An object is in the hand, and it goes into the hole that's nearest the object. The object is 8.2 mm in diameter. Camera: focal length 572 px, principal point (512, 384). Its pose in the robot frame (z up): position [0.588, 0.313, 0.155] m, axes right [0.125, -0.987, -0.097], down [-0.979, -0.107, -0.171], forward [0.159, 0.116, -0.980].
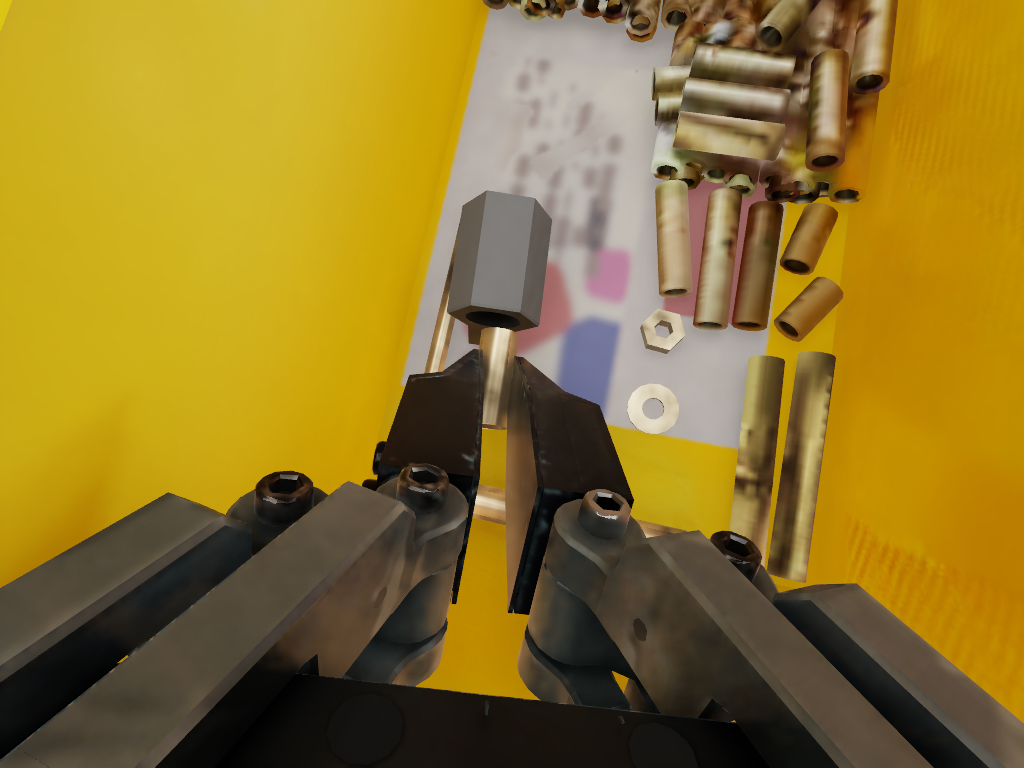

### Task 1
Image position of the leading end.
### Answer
(499, 333)

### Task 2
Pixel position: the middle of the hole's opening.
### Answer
(493, 319)

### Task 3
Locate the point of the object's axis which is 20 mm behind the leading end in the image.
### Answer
(487, 423)

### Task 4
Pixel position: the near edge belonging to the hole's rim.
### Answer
(493, 312)

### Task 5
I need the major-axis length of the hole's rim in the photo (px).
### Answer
56 px

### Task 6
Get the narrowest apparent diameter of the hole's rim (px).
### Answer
15 px

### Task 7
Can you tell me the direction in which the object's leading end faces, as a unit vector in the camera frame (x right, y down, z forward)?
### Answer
[0.12, -0.97, 0.23]

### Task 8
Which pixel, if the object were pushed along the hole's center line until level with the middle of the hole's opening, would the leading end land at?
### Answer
(501, 320)

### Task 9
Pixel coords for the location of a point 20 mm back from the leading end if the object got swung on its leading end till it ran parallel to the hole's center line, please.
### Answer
(487, 423)

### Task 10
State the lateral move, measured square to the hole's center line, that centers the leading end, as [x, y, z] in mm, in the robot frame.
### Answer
[0.0, 1.9, 0.1]

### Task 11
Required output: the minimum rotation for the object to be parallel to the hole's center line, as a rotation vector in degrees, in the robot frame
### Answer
[0, -4, 0]

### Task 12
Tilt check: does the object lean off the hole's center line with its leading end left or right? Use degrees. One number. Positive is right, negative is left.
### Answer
0

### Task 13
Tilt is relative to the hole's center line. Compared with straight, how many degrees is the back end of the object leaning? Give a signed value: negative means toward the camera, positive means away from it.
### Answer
-4°

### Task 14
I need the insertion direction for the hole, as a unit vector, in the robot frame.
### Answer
[1.00, 0.00, 0.00]

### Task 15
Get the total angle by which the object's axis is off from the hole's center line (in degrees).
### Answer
4°
